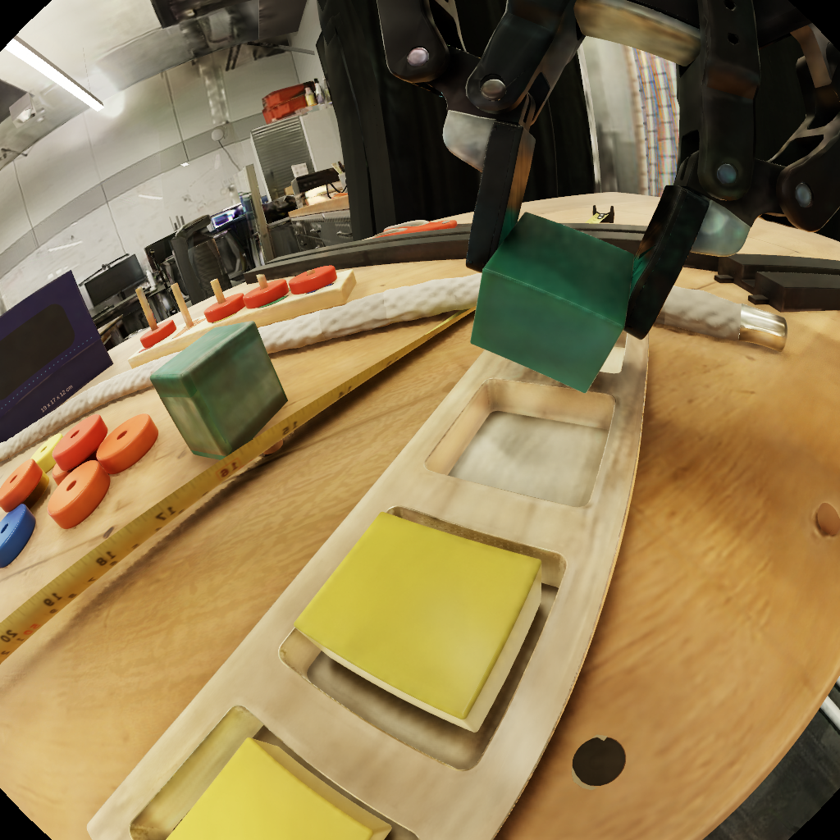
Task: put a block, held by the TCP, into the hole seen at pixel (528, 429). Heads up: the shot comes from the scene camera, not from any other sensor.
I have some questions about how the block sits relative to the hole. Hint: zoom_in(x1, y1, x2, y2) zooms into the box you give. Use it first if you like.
zoom_in(360, 160, 760, 560)
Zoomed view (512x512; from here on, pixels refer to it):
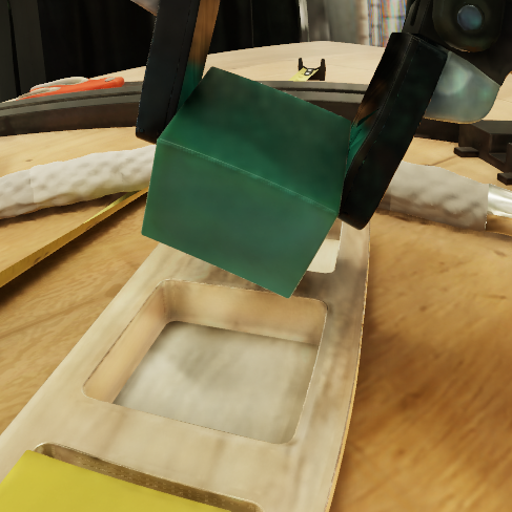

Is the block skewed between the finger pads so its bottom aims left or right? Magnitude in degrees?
1° right

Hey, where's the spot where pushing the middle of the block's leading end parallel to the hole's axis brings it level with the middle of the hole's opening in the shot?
[239, 269]

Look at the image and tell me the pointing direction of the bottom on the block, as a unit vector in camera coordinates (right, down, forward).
[-0.02, 0.52, 0.85]

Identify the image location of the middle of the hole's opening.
[215, 345]

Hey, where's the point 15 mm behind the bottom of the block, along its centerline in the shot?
[255, 161]

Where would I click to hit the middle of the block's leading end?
[236, 214]

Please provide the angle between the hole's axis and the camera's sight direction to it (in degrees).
51

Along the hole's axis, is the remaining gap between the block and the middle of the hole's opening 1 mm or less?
No

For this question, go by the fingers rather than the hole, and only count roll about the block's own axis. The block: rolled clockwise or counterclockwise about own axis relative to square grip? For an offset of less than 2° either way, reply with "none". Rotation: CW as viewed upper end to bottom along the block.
none

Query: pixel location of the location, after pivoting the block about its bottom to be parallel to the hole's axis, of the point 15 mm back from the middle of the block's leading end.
[231, 148]

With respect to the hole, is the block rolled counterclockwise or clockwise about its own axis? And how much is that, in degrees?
1° counterclockwise

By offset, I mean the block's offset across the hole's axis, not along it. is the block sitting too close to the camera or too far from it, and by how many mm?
too far from the camera, 26.9 mm

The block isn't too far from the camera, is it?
Yes, it is.

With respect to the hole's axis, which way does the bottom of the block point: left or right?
Left

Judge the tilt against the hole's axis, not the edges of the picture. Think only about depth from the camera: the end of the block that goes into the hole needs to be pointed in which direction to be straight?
Toward the camera

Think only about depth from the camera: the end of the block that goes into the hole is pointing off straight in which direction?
Away from the camera

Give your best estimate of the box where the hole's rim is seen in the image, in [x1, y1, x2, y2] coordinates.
[75, 278, 329, 448]
